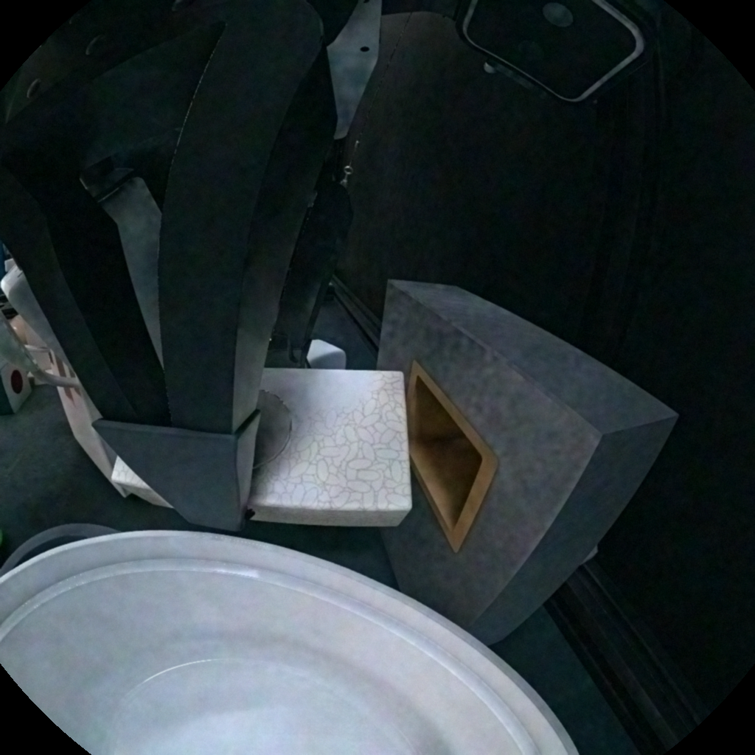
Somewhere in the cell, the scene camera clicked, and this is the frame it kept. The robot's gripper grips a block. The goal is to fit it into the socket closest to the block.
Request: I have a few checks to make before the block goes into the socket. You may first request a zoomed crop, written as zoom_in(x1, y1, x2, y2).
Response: zoom_in(230, 250, 600, 620)
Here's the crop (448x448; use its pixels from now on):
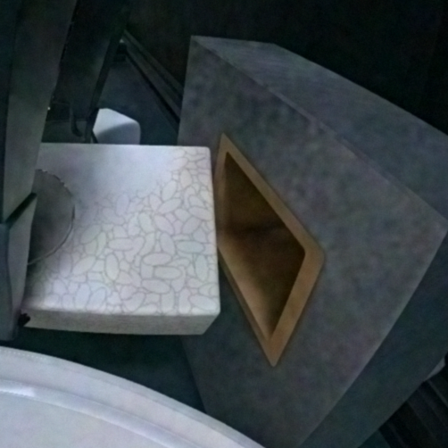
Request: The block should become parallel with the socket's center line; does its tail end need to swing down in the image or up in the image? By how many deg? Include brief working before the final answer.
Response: Leading end at x=208, y=243
30 mm back along its center line: x=57, y=239
If it were straight, that would be at x=52, y=252
The difference has a component of 13.6 px up in the image
At about 5.2 px/mm, that's 13.6 / 5.2 = 2.6 mm
Its tail end leans asin(2.6 / 30) = 5° that way, so its leading end points down in the image
Final answer: down, 5°
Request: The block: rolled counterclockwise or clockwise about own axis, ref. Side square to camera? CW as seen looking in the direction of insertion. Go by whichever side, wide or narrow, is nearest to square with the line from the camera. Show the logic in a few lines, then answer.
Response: Across its leading end, its midline runs from x=204, y=173 to x=212, y=326
Square to the camera, that would run from x=208, y=161 to x=207, y=325
So it's rolled about 22° counterclockwise
Final answer: counterclockwise
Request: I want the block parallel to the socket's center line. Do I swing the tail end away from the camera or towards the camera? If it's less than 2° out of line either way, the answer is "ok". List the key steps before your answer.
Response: If it were straight, the block would be seen about 70° from end-on
It's seen about 82° from end-on
Its tail end leans 82 - 70 = 12° away from the camera, so its leading end points towards the camera
Final answer: towards
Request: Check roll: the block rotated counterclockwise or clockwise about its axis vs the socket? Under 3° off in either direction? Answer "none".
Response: clockwise
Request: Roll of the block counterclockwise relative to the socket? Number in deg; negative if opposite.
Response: -28
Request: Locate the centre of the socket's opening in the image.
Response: x=247, y=240
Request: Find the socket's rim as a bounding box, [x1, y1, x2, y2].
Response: [210, 150, 306, 344]
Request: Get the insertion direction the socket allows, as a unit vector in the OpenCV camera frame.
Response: [0.96, -0.01, 0.28]
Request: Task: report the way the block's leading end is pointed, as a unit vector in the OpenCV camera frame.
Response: [1.00, 0.03, 0.06]
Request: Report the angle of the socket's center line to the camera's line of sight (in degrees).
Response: 65°
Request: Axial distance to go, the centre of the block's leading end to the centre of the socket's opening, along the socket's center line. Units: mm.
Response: 8.5 mm
